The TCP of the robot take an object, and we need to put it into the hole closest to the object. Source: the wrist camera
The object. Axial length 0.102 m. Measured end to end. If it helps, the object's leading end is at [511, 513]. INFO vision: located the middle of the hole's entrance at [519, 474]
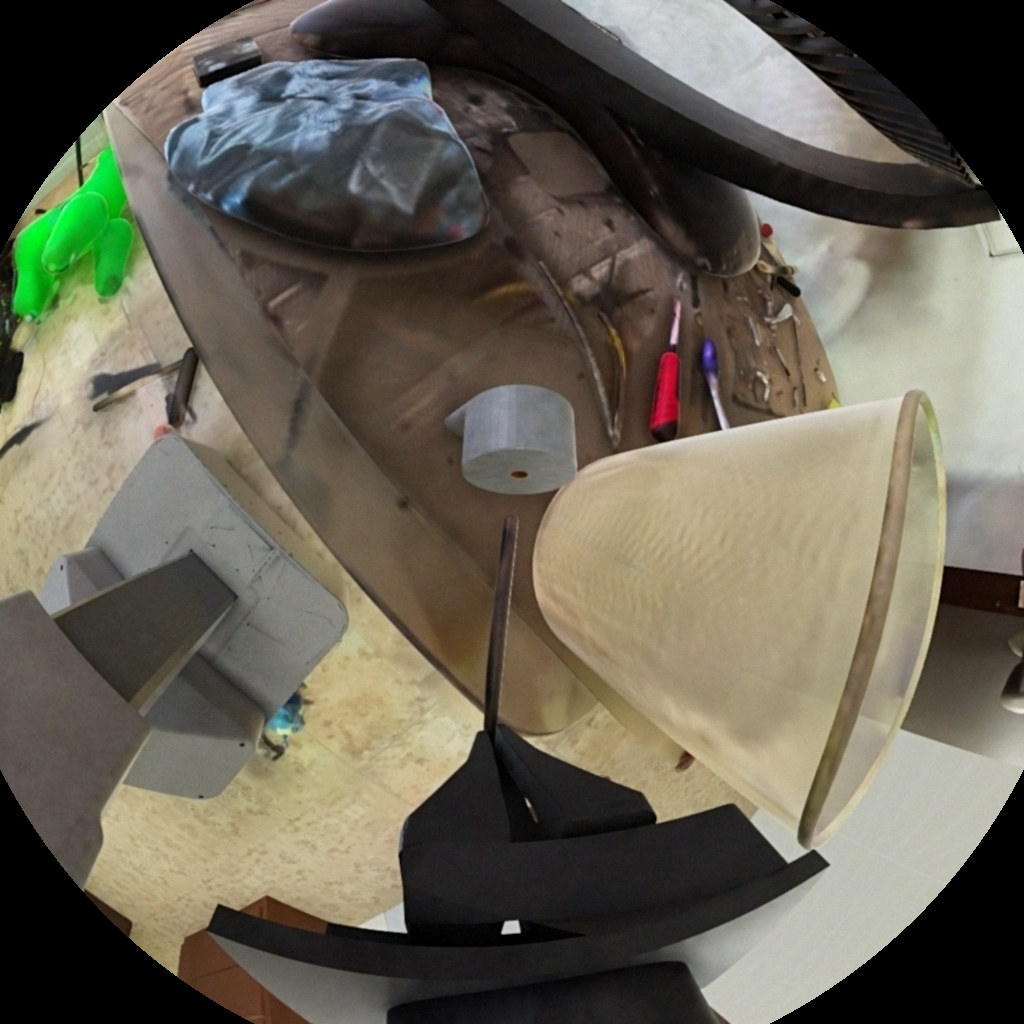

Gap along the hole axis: 15.2 mm
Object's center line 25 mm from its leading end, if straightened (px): [510, 586]
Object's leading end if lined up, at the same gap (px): [518, 515]
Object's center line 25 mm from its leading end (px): [504, 586]

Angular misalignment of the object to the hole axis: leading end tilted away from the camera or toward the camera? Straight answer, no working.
Toward

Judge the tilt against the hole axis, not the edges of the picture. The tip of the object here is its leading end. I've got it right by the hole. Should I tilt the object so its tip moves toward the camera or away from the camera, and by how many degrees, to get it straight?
Tip away from the camera, 14°
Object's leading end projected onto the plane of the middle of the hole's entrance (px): [512, 472]

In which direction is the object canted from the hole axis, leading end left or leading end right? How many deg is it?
5° right
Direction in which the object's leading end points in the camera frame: [0.09, -0.99, 0.06]
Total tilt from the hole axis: 15°
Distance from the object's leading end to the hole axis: 3.0 mm
